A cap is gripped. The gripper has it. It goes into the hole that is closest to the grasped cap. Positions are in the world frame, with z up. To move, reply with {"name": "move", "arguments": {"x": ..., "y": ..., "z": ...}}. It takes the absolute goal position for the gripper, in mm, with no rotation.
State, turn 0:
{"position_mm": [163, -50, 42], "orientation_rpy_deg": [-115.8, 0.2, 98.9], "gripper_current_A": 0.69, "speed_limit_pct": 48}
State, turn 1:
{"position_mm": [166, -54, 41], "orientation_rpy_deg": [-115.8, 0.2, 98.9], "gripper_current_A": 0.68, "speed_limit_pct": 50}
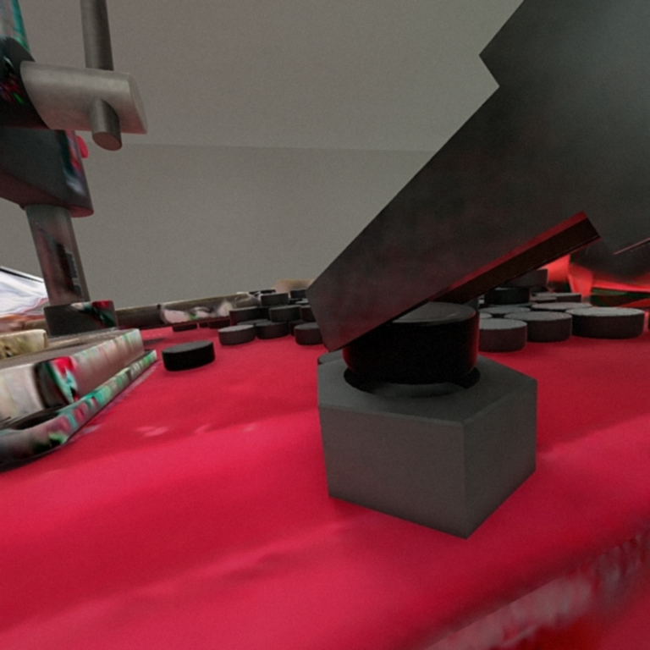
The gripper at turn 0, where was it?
[163, -50, 42]
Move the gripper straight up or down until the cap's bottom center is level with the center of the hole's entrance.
{"name": "move", "arguments": {"x": 166, "y": -54, "z": 38}}
